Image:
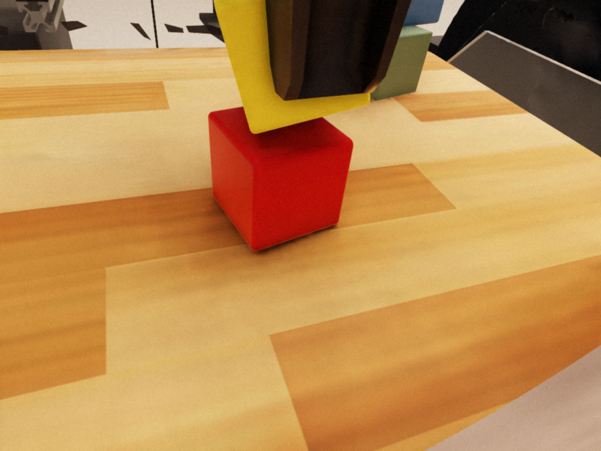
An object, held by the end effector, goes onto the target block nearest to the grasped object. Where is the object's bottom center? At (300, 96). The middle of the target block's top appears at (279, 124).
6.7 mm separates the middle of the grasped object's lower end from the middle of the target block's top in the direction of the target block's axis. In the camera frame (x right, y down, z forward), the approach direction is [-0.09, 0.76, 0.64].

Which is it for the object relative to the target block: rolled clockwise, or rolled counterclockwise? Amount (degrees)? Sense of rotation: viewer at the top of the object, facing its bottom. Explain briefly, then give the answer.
Across its bottom, its midline runs from (246, 110) to (353, 82)
Matched to the target block, that would run from (251, 118) to (345, 76)
So it's rolled about 21° clockwise
So: 21° clockwise
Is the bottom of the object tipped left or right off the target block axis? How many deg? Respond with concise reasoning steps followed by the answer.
Bottom at (300, 96)
10 mm back along its center line: (293, 58)
If it were straight, that would be at (303, 57)
The difference has a component of 10.6 px left
At about 4.04 px/mm, that's 10.6 / 4.04 = 2.6 mm
Its top leans asin(2.6 / 10) = 15° that way, so its bottom points right
So: 15° right
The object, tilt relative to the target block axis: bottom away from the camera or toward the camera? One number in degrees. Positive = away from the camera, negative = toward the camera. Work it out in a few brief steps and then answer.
If it were straight, the object would be seen about 67° from end-on
It's seen about 65° from end-on
Its top leans 67 - 65 = 2° toward the camera, so its bottom points away from the camera
So: +2
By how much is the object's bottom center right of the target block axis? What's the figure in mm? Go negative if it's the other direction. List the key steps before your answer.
Bottom at (300, 96), target block at (279, 124)
Gap along the axis ≈ 6.7 mm
Pushed straight on, it lands at (298, 120)
Its miss has a component of 18.0 px right
Scale that way ≈ 3.7 px/mm
Offset = 18.0 / 3.7 = 4.9 mm
So: +4.9
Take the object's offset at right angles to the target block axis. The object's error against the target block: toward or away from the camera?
Away
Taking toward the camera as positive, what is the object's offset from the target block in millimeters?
-3.8 mm
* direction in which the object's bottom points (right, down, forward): [0.17, 0.73, 0.67]
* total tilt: 15°
